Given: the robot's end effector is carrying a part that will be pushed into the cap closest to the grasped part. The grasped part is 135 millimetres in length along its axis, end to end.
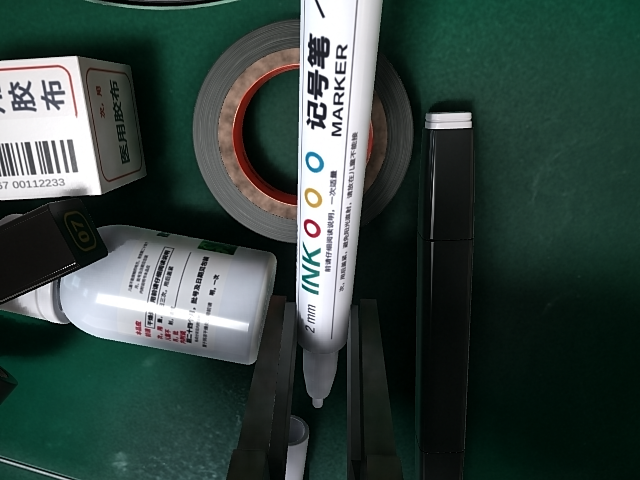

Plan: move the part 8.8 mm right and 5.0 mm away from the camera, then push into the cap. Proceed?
Not yet. That move goes the wrong way. Swing the part's rear end 3° right and 12° away from the camera, pivoting on its leading end. Move the part 8.8 mm left and 5.0 mm away from the camera. Then slide it straight in.
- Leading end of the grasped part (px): (317, 406)
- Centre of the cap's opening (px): (287, 429)
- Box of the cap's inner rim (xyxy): [271, 417, 304, 442]
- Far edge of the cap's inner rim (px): (289, 417)
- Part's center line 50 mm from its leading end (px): (324, 287)
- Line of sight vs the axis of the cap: 45°
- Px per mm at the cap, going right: 2.9
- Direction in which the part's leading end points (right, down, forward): [-0.04, 0.81, 0.59]
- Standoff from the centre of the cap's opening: 16.2 mm
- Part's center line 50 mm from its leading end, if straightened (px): (335, 267)
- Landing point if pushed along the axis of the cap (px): (312, 443)
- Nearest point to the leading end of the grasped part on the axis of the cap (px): (291, 392)
